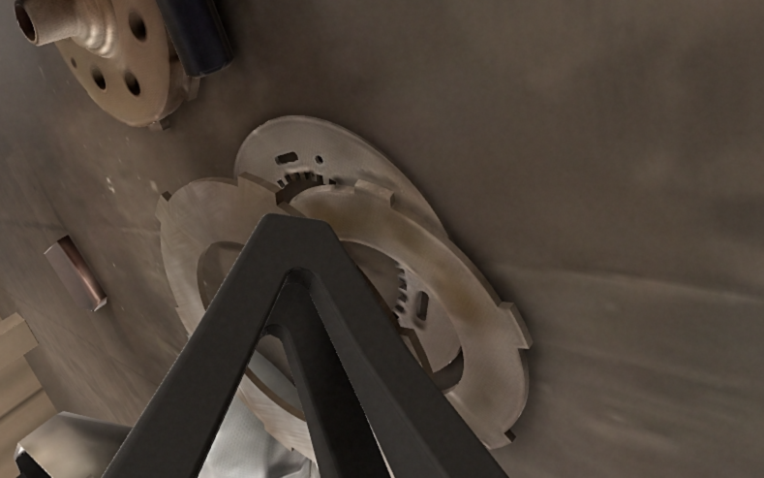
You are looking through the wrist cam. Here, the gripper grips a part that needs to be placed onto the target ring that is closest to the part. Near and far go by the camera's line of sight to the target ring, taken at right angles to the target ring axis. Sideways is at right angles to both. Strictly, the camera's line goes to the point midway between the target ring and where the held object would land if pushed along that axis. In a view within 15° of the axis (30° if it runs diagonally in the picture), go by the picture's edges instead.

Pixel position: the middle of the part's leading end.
(274, 330)

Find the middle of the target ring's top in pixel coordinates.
(376, 320)

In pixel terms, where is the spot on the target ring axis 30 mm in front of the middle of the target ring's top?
(317, 382)

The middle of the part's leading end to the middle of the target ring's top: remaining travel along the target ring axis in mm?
35 mm

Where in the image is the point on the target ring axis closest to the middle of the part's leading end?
(306, 393)

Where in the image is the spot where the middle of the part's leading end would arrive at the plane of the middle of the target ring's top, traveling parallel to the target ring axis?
(350, 263)

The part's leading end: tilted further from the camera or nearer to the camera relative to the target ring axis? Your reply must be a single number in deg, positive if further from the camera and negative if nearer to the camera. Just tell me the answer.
3

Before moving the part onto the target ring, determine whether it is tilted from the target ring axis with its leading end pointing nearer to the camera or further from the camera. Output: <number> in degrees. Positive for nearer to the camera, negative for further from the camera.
-3

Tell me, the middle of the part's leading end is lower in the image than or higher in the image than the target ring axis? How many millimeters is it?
Higher, 19 mm

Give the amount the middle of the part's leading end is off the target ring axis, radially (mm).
22 mm
